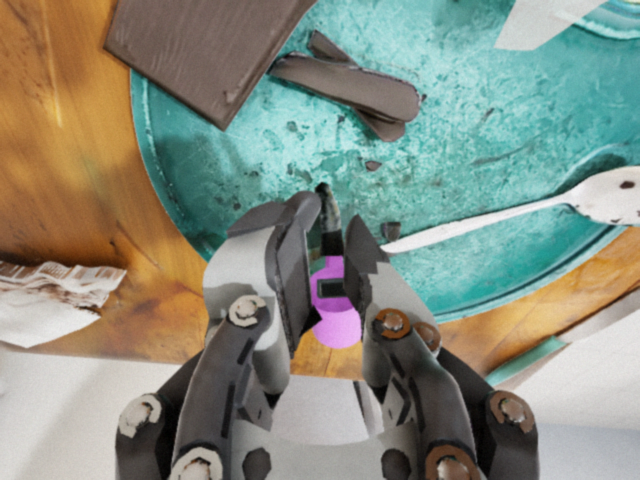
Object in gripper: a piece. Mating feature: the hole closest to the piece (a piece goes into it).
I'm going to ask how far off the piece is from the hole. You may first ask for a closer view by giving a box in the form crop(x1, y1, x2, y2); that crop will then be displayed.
crop(190, 150, 390, 350)
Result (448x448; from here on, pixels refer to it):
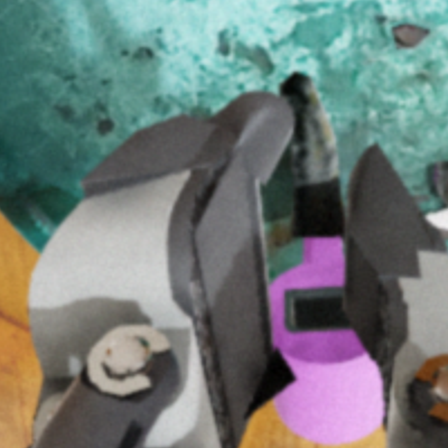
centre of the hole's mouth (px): [326, 308]
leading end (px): [318, 229]
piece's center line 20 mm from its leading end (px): [310, 163]
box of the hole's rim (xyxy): [291, 288, 362, 328]
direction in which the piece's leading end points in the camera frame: [0.10, 0.59, 0.80]
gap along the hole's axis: 27.4 mm
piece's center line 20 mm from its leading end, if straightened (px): [311, 145]
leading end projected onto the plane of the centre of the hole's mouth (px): [325, 321]

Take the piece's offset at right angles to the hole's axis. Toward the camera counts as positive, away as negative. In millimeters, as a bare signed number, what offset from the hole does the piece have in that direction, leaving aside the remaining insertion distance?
3.5

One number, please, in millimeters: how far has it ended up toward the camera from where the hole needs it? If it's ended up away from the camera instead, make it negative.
+3.5 mm

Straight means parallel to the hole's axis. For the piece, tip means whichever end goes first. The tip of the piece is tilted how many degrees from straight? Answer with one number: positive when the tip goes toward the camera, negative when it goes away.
-12.4°

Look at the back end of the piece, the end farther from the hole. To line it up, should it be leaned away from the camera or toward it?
Away

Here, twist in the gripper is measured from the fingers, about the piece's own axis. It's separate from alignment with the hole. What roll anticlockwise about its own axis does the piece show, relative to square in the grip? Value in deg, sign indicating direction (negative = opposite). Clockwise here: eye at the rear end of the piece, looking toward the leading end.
0.8

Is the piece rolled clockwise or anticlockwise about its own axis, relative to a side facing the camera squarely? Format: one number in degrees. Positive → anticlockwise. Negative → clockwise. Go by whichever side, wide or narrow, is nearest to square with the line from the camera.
-3.9

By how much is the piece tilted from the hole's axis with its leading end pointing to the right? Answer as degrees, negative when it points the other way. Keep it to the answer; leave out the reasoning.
1.1
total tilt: 12.5°
